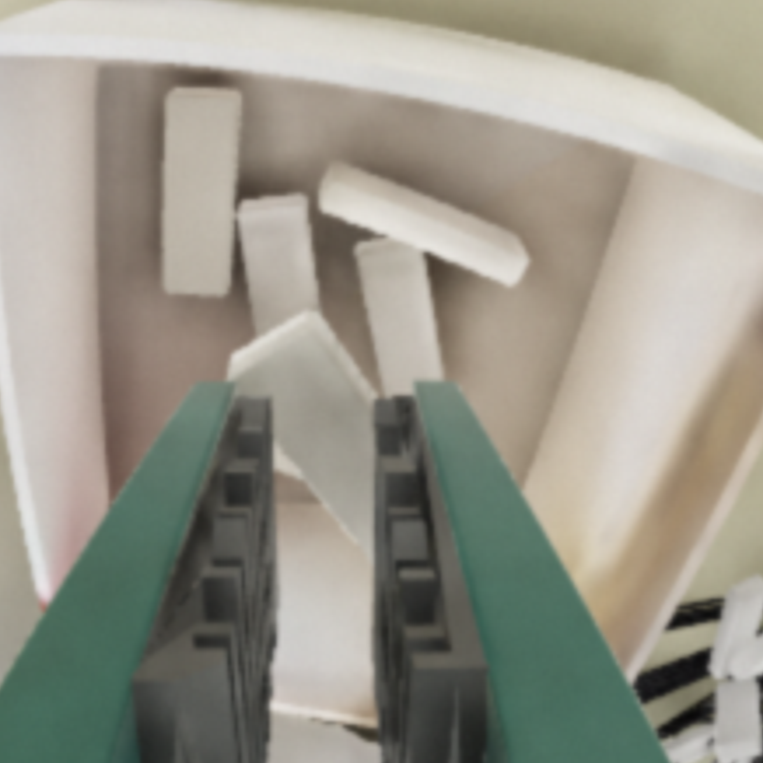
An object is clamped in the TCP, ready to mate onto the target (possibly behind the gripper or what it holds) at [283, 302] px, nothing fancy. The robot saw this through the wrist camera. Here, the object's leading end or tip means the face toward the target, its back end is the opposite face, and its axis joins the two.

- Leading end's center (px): [354, 443]
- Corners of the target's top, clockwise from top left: [234, 211], [305, 202], [327, 384], [265, 391]
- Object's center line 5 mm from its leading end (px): [356, 470]
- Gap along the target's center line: 46.3 mm
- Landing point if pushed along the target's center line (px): [345, 271]
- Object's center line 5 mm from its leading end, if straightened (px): [356, 471]
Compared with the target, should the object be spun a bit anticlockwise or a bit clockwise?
clockwise
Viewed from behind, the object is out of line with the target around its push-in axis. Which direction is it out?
Counterclockwise
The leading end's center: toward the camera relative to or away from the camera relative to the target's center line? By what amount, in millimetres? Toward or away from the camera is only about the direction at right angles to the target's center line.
Toward, 5.5 mm
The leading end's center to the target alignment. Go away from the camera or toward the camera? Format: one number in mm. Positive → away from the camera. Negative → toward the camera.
+5.5
